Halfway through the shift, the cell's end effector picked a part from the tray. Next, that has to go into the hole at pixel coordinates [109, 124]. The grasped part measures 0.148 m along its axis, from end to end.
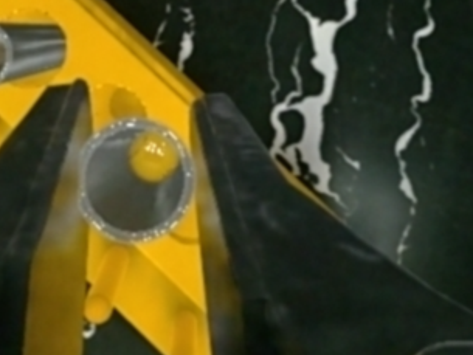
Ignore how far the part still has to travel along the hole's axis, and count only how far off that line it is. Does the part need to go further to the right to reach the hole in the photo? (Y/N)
N

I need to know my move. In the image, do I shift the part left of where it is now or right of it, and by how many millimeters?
Left of it, 13.6 mm

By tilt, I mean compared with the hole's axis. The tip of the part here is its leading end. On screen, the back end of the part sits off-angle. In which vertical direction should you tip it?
Down

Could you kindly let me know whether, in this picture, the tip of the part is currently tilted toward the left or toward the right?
The tip is tilted toward the left.

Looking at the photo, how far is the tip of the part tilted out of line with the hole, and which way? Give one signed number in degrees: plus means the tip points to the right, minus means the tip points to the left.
-1.8°

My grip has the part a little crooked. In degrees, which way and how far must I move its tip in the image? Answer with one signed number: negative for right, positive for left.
-1.8°

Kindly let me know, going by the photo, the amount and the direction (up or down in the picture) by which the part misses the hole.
Down, 6.7 mm
